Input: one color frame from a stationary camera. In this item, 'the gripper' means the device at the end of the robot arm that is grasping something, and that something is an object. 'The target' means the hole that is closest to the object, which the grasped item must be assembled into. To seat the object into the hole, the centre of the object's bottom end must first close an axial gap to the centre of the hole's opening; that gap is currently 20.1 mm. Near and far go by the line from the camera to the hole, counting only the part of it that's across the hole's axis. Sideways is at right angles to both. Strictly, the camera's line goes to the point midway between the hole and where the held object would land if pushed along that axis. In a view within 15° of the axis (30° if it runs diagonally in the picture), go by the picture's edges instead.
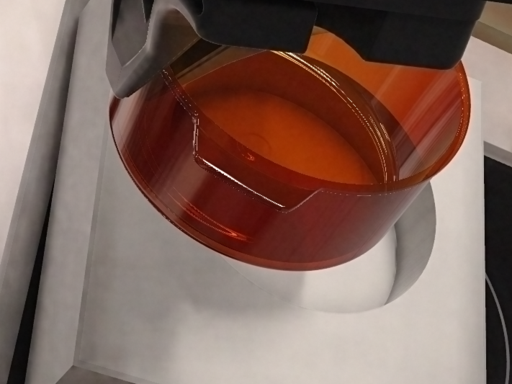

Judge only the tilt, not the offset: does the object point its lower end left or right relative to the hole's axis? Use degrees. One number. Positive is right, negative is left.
8
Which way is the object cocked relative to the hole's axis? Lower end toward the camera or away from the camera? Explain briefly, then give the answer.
If it were straight, the object would be seen about 43° from end-on
It's seen about 46° from end-on
Its top leans 46 - 43 = 3° away from the camera, so its lower end points toward the camera
So: toward
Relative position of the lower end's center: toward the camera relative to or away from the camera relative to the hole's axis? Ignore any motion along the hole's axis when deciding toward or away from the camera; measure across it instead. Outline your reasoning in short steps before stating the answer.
Lower end at (254, 148), hole at (307, 176)
Gap along the axis ≈ 20.1 mm
Pushed straight in, it lands at (219, 186)
Its miss has a component of 67.5 px toward the camera
Scale that way ≈ 2.76 px/mm
Offset = 67.5 / 2.76 = 24.5 mm
So: toward
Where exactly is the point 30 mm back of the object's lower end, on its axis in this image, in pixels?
(299, 72)
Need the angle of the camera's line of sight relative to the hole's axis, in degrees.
43°
